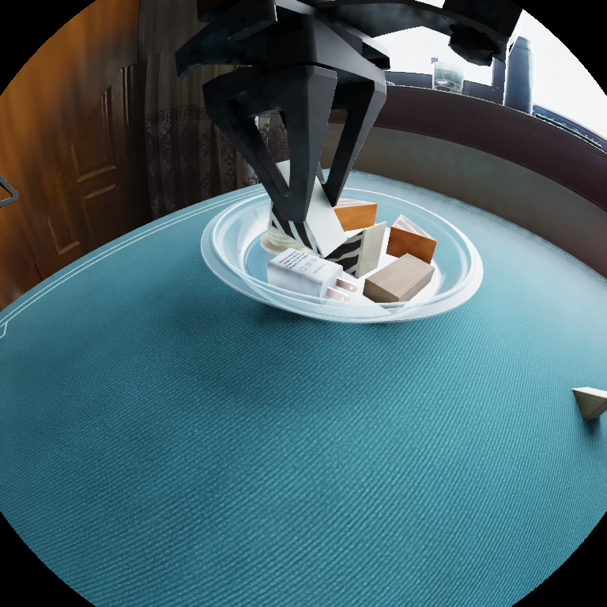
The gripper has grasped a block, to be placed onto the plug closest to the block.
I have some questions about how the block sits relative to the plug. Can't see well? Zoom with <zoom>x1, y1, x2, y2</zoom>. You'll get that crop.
<zoom>250, 140, 420, 310</zoom>
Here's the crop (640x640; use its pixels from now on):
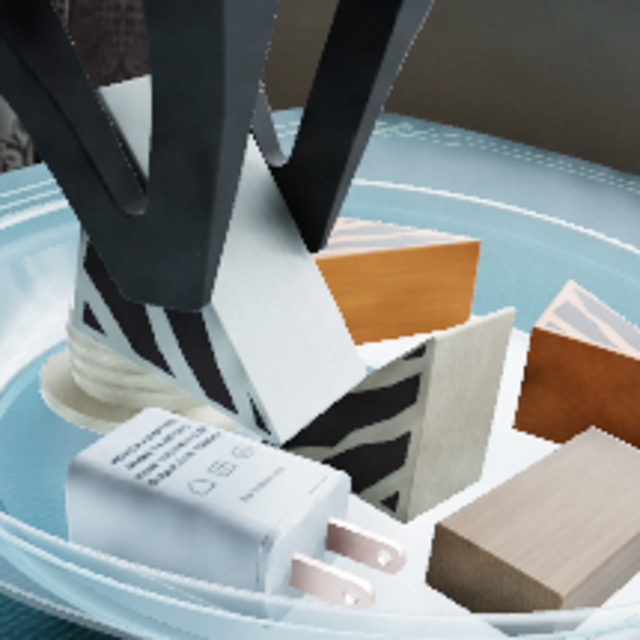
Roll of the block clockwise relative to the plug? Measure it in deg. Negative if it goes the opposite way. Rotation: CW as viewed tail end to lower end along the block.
2.6
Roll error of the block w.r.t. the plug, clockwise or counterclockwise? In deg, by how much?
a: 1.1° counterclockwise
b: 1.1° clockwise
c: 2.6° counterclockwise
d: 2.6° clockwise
d
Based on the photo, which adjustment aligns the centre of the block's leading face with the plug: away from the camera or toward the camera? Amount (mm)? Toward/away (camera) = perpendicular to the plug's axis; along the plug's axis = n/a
0 mm
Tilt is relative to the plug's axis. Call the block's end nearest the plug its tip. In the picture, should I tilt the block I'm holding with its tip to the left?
No
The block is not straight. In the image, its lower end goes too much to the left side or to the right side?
left
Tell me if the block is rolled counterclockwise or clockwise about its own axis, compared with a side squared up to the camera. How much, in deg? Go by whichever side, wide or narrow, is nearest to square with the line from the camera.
29.4° clockwise
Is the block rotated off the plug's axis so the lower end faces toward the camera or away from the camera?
away
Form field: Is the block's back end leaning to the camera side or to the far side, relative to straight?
The back end leans 9.7° to the camera side.
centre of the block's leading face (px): (220, 350)
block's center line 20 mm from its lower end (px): (242, 245)
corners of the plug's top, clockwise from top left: (65, 459), (151, 401), (351, 468), (278, 540)
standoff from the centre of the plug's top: 21 mm
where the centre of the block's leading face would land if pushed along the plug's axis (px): (217, 461)
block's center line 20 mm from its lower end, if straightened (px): (222, 235)
